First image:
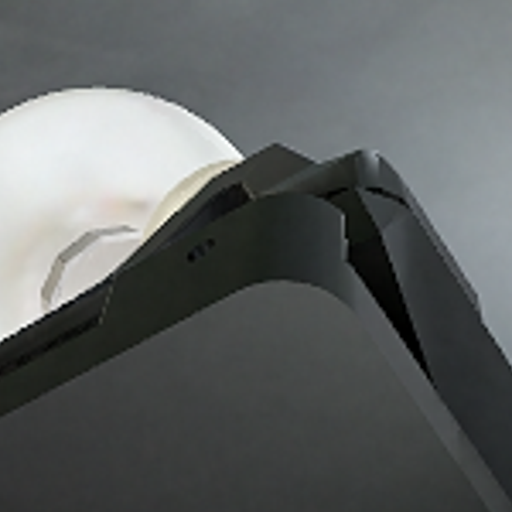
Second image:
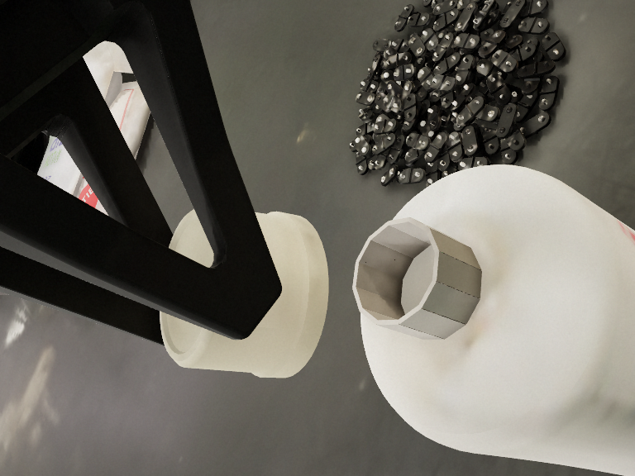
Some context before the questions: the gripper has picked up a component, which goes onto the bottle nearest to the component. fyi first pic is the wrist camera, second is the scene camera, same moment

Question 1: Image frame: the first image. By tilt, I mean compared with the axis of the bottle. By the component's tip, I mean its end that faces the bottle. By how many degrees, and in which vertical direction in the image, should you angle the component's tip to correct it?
4° down

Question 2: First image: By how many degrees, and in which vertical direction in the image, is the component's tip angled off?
4° up

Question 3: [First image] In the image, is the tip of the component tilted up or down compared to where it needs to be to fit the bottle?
up

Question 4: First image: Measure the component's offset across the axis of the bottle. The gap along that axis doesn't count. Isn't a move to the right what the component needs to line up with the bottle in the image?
No

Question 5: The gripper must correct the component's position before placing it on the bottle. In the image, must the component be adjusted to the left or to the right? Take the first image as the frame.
To the left

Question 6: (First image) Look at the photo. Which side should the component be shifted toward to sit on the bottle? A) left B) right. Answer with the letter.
A

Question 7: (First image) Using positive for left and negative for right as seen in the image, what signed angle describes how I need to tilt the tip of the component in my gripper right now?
-12°

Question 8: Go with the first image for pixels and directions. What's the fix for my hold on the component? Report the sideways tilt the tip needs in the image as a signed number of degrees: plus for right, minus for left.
12°

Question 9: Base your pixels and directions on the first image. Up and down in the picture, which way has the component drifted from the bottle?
Up
